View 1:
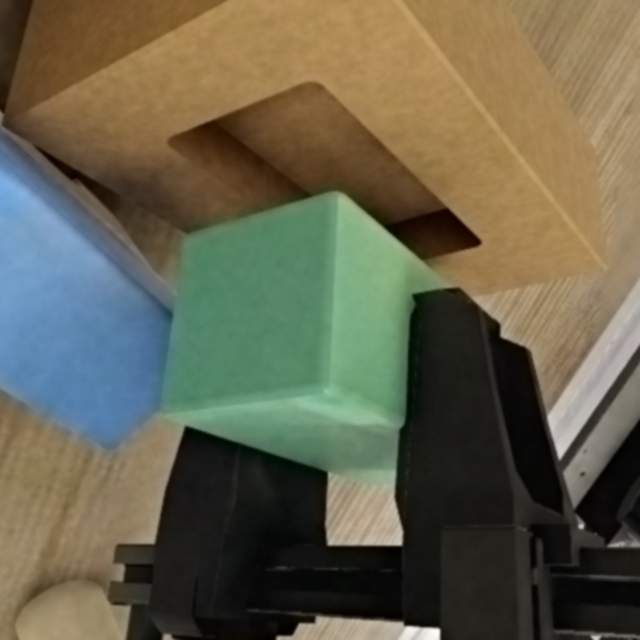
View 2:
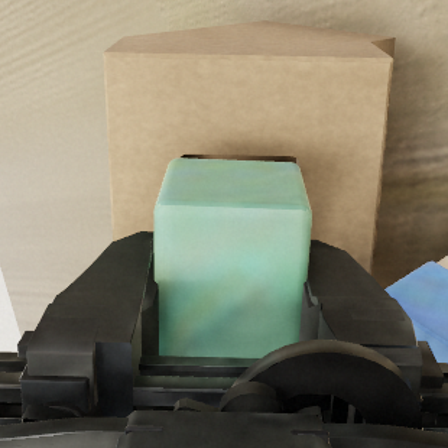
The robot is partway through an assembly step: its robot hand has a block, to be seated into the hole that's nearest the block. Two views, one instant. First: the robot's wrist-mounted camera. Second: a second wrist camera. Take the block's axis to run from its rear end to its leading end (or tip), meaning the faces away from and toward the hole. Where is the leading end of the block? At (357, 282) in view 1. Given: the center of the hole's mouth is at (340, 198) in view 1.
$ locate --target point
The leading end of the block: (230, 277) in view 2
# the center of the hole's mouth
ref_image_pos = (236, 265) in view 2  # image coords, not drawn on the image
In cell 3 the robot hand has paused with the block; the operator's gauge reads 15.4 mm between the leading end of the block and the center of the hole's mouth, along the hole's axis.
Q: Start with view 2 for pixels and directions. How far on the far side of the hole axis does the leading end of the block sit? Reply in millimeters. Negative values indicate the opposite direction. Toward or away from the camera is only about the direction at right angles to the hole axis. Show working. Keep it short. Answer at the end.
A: View 2: leading end at (230, 277), hole at (236, 265)
View 1: leading end at (357, 282), hole at (340, 198)
Let g be the gap along the axis, d the offset away from view 2's camera, and s the offset to the right in view 2
s ≈ -1.6 mm
In view 2 it looks 2.8 mm out along the axis: 0.43 g + 0.9 d + 0.01 s = 2.8
In view 1 it looks 14.5 mm out along the axis: 0.86 g - 0.42 d + 0.29 s = 14.5
Solving: g = 15.3 mm, d = -4.2 mm
Answer: -4.2

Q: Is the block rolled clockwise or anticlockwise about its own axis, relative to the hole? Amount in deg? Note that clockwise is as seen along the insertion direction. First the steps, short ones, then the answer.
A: Across its leading end, its midline runs from (168, 274) to (292, 279)
Matched to the hole, that would run from (168, 275) to (292, 278)
So it's rolled about 1° clockwise
Answer: 1 degree clockwise
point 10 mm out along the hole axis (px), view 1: (338, 247)
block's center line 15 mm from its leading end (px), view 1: (354, 363)
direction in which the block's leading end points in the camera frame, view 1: [0.05, -0.92, 0.39]
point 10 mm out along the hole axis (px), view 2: (236, 282)
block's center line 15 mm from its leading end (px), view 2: (229, 308)
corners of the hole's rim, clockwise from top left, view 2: (177, 153), (301, 156), (289, 363), (179, 361)
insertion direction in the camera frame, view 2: [0.01, -0.37, 0.93]
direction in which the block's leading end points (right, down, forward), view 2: [0.01, -0.37, 0.93]
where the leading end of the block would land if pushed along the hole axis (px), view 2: (231, 250)
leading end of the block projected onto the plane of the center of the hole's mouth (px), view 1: (359, 205)
